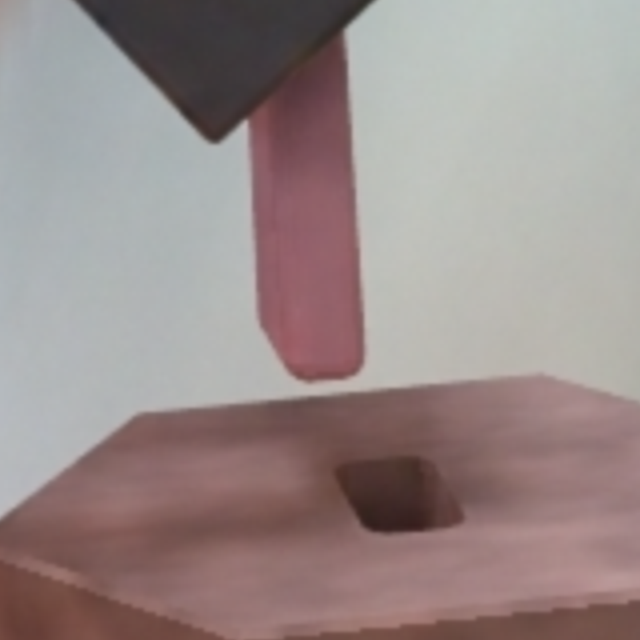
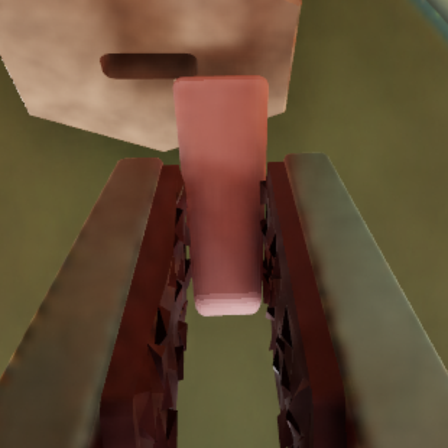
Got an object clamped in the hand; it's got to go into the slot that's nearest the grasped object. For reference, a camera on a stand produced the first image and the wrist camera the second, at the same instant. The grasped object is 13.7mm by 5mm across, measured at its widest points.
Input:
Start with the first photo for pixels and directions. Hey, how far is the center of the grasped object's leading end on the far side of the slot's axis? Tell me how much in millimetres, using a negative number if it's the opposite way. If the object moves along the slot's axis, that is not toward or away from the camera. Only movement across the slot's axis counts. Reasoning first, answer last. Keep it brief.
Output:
The first photo: leading end at (312, 358), slot at (398, 494)
The second photo: leading end at (220, 82), slot at (149, 66)
Let g be the gap along the axis, d the offset away from the first photo's camera, and s the offset to the right in the first photo
s ≈ -4.6 mm
In the first photo it looks 8.5 mm out along the axis: 0.95 g + 0.3 d = 8.5
In the second photo it looks 10.3 mm across the axis (right is positive): 1.0 d = 10.3
Solving: g = 5.7 mm, d = 10.3 mm
Final answer: 10.3
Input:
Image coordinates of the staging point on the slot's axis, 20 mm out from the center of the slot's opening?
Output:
(380, 166)
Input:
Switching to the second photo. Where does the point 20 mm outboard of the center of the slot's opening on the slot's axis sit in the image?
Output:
(142, 179)
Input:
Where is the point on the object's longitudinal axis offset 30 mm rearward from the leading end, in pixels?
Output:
(227, 279)
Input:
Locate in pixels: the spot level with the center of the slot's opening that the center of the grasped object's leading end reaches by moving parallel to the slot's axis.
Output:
(220, 52)
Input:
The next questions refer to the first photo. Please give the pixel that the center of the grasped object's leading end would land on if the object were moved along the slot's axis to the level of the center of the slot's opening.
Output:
(318, 447)
